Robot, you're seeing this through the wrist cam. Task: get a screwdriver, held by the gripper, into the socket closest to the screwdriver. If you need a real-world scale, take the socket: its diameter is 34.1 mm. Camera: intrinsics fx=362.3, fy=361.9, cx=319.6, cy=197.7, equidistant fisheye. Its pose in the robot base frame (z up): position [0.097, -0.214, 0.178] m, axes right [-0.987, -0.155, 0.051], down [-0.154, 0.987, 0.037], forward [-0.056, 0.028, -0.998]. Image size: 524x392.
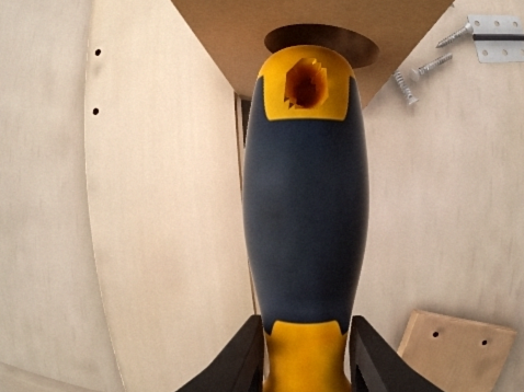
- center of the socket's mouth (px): (321, 49)
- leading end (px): (306, 51)
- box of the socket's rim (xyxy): [264, 23, 380, 69]
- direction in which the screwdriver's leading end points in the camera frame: [0.00, -1.00, -0.03]
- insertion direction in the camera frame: [0.12, -0.99, -0.03]
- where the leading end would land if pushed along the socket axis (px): (307, 48)
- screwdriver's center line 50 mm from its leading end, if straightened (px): (284, 227)
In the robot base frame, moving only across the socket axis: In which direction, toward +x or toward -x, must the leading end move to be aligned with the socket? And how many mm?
-x, 4.2 mm
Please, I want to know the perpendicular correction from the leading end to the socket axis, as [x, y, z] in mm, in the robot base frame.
[-4.2, -0.2, 0.1]
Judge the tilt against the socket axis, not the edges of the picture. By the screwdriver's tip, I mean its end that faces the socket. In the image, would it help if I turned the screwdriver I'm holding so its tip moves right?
Yes
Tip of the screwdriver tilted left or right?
Left
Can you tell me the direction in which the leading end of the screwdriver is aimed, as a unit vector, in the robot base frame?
[0.15, -0.99, 0.00]
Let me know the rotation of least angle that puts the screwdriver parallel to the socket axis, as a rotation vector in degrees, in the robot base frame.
[0, 0, -7]
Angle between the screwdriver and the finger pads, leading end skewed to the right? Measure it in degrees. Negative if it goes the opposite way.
-1
